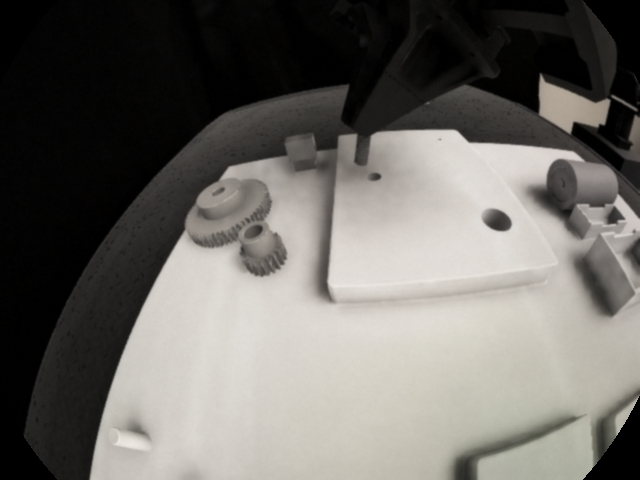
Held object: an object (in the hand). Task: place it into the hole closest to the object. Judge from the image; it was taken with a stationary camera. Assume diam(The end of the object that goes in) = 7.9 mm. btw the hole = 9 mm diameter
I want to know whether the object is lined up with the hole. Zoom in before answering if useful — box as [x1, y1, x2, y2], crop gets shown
[310, 110, 410, 210]
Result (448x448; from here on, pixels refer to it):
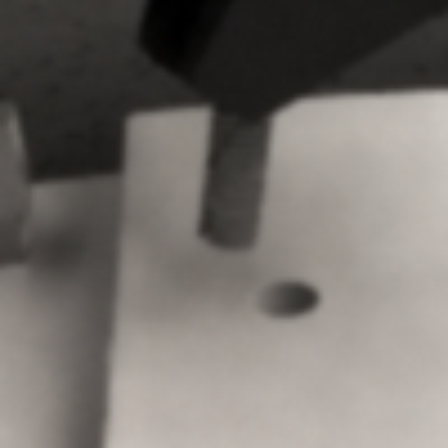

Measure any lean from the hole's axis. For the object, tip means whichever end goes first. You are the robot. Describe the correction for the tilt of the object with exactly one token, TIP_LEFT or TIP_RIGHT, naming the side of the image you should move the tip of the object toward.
TIP_RIGHT

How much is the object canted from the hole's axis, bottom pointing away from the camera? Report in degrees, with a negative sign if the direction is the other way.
-5.9
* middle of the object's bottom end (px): (226, 239)
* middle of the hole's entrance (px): (284, 298)
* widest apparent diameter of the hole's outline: 67 px
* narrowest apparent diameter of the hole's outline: 35 px
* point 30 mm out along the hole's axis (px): (267, 83)
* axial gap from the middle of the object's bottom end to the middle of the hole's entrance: 0.74 cm
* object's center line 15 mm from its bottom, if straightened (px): (215, 134)
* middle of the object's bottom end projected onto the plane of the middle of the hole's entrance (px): (231, 287)
